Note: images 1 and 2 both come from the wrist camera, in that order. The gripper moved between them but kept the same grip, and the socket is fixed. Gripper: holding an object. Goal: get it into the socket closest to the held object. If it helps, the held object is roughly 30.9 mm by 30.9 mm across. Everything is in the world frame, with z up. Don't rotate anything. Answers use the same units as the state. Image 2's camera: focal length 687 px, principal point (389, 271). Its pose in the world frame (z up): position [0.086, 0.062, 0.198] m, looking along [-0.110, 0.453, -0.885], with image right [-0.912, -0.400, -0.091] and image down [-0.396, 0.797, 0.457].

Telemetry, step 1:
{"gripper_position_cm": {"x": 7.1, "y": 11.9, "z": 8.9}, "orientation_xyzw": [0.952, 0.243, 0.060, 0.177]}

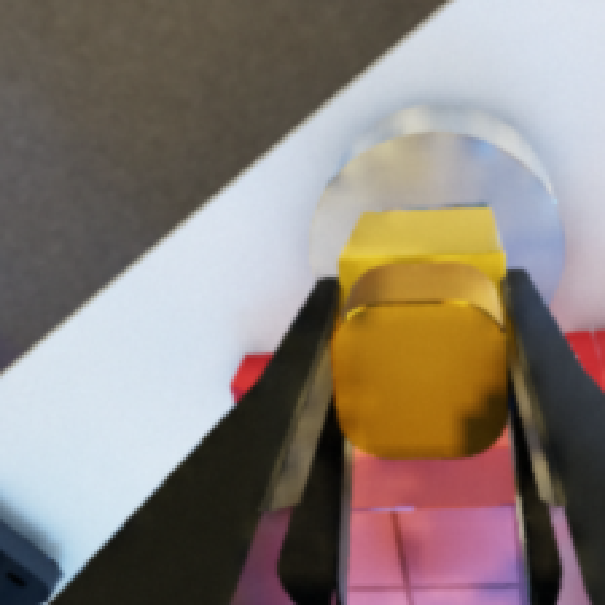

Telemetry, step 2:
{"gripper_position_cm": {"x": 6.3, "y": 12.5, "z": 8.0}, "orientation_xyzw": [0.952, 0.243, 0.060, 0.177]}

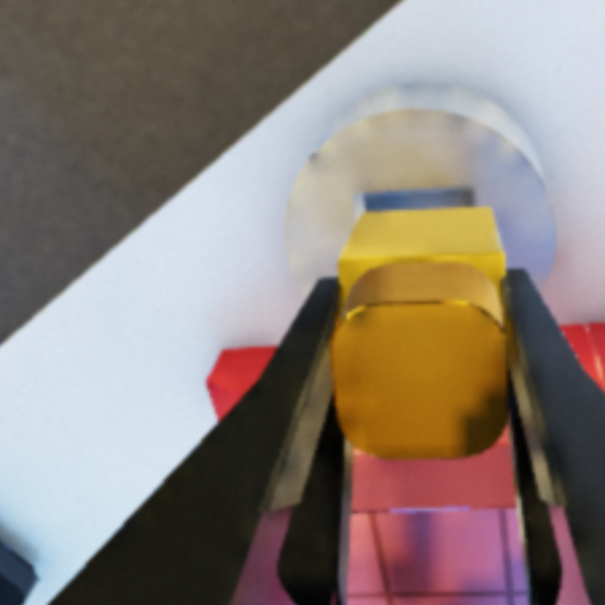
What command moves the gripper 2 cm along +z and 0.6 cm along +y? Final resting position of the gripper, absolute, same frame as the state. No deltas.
{"x": 6.3, "y": 13.1, "z": 10.0}
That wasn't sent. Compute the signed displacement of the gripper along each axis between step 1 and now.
{"x": -0.8, "y": 0.6, "z": -0.9}
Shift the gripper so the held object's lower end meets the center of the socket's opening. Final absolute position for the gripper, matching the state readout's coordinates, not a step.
{"x": 6.5, "y": 12.9, "z": 6.0}
